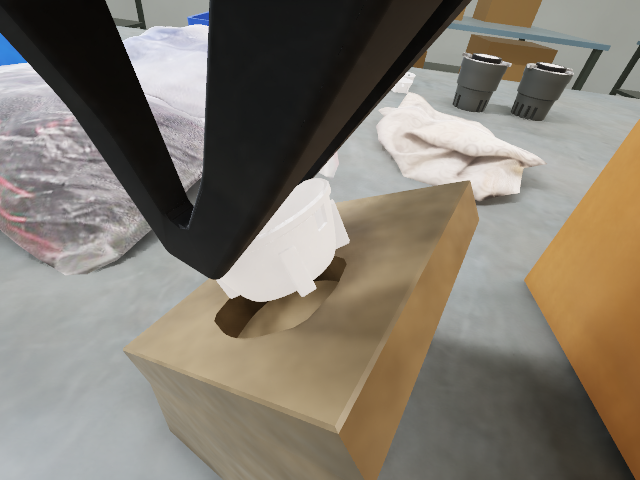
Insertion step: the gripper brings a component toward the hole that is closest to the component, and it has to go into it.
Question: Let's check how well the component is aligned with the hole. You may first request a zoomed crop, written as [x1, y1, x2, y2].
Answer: [100, 110, 410, 420]
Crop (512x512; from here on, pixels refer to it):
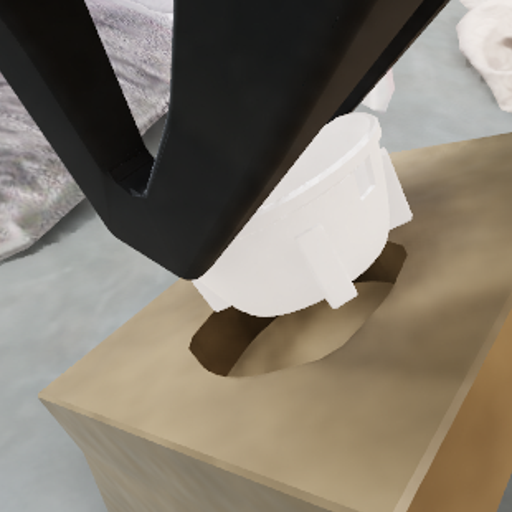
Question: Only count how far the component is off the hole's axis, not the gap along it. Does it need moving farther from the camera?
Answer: No.
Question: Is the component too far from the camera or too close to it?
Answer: Too far from the camera, by 1.9 mm.
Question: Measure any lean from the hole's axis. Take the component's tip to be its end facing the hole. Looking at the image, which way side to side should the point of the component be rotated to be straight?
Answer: Left
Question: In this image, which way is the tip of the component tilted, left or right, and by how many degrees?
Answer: Right, 2 degrees
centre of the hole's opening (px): (297, 296)
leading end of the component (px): (313, 261)
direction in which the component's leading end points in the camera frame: [0.42, 0.83, 0.37]
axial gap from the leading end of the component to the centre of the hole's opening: 3.3 mm
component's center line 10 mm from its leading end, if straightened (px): (287, 210)
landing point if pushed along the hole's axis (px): (321, 278)
